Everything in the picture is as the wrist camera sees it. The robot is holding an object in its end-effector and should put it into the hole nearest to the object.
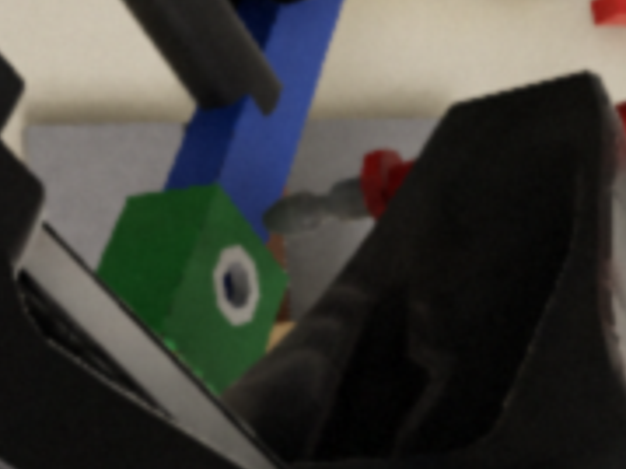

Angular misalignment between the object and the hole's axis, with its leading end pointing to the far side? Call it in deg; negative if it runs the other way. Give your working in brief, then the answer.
If it were straight, the object would be seen about 58° from end-on
It's seen about 60° from end-on
Its rear end leans 60 - 58 = 2° to the far side, so its leading end points to the near side
Final answer: -2
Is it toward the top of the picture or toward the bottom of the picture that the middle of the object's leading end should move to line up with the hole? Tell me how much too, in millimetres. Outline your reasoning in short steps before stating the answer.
Leading end at [266, 222], hole at [236, 285]
Gap along the axis ≈ 3.2 mm
Pushed straight in, it lands at [248, 224]
Its miss has a component of 59.2 px toward the top of the picture
Scale that way ≈ 6.91 px/mm
Offset = 59.2 / 6.91 = 8.6 mm
Final answer: 8.6 mm down
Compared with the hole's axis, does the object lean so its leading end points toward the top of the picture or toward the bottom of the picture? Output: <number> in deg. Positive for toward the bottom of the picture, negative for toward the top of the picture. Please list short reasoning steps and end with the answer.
Leading end at [266, 222]
10 mm back along its center line: [326, 206]
If it were straight, that would be at [326, 215]
The difference has a component of 9.0 px toward the top of the picture
At about 7.08 px/mm, that's 9.0 / 7.08 = 1.3 mm
Its rear end leans asin(1.3 / 10) = 7° that way, so its leading end points toward the bottom of the picture
Final answer: 7
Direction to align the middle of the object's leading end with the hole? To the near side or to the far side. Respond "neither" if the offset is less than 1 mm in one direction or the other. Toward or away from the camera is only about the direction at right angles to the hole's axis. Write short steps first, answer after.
Leading end at [266, 222], hole at [236, 285]
Gap along the axis ≈ 3.2 mm
Pushed straight in, it lands at [248, 224]
Its miss has a component of 17.6 px to the far side
Scale that way ≈ 3.74 px/mm
Offset = 17.6 / 3.74 = 4.7 mm
Final answer: Near side
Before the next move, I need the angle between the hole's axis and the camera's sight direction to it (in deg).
57
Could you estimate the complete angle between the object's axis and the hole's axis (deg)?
7
